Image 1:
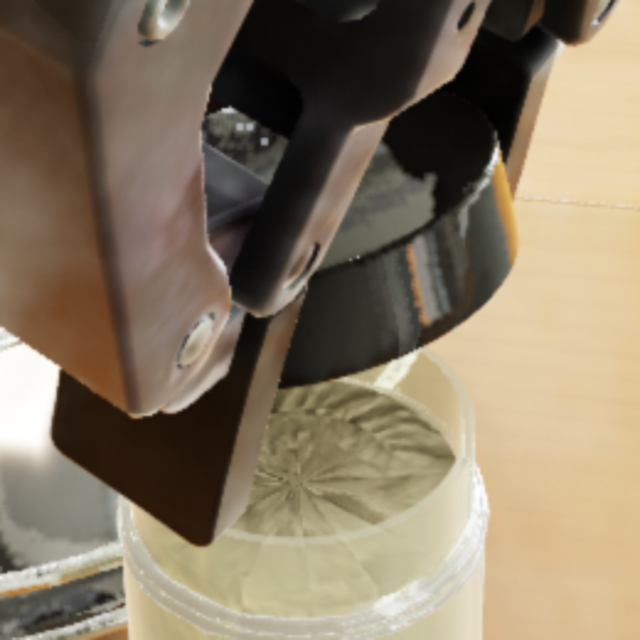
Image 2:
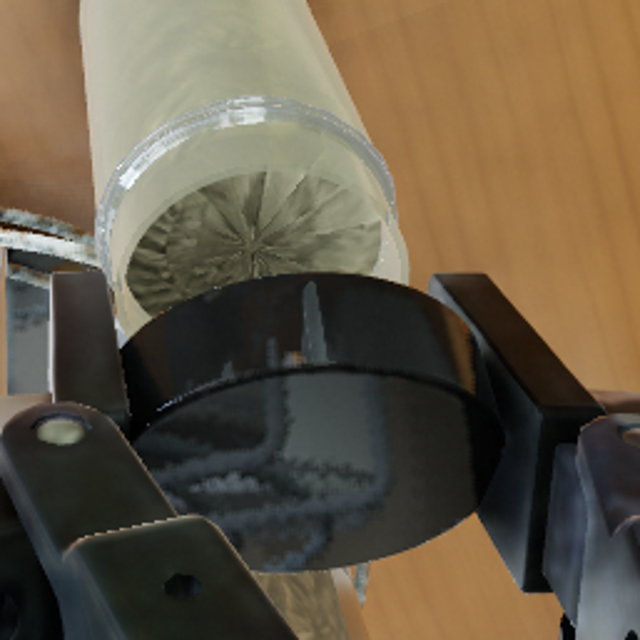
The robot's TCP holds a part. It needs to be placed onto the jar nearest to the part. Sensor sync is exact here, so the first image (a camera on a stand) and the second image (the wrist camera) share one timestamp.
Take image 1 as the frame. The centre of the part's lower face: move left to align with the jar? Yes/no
yes
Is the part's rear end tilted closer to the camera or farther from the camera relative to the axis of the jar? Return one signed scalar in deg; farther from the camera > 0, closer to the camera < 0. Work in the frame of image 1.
+8.8
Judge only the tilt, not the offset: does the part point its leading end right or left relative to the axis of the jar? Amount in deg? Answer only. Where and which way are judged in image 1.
11.7° right
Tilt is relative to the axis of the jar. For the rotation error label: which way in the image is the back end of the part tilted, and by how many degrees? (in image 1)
Left, 11.7°
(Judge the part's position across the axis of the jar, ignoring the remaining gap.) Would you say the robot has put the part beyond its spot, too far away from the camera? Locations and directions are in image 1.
No
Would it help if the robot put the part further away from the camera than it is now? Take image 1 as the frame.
Yes
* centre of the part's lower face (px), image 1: (312, 275)
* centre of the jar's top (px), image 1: (298, 421)
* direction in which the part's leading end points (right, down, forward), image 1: [0.27, 0.85, 0.45]
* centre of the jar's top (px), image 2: (261, 288)
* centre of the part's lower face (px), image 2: (289, 388)
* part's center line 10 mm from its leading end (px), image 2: (302, 463)
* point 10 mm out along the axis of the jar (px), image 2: (274, 336)
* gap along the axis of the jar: 21.9 mm
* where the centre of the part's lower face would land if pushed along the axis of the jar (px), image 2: (259, 275)
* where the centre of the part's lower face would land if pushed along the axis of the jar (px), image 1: (316, 426)
